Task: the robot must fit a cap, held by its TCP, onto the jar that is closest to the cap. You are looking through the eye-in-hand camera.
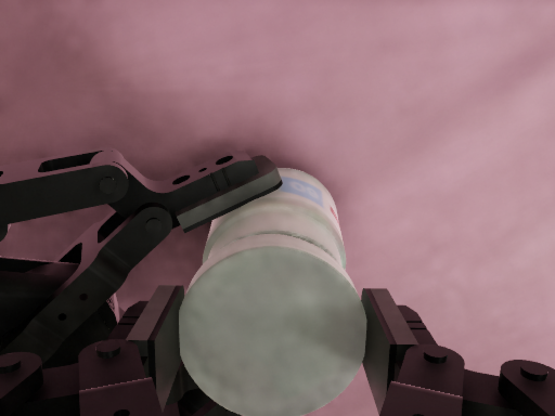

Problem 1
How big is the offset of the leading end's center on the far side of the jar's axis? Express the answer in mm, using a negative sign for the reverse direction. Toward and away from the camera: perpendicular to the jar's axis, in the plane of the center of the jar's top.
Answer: 4
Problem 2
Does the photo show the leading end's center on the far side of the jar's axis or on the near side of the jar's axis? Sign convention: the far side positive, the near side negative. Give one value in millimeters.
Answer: 4
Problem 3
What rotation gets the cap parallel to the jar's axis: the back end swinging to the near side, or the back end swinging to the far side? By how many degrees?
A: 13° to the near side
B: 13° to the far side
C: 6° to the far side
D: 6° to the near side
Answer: B
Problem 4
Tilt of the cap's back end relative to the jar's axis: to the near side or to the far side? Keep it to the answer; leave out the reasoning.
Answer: Near side
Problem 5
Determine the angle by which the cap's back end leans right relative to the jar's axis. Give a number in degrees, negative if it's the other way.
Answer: 0
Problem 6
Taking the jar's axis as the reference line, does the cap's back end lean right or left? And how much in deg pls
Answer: 0°
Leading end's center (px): [271, 317]
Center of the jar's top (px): [272, 291]
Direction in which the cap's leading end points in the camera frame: [0.01, -0.24, 0.97]
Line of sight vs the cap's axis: 26°
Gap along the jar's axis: 8 mm
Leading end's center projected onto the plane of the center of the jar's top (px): [272, 300]
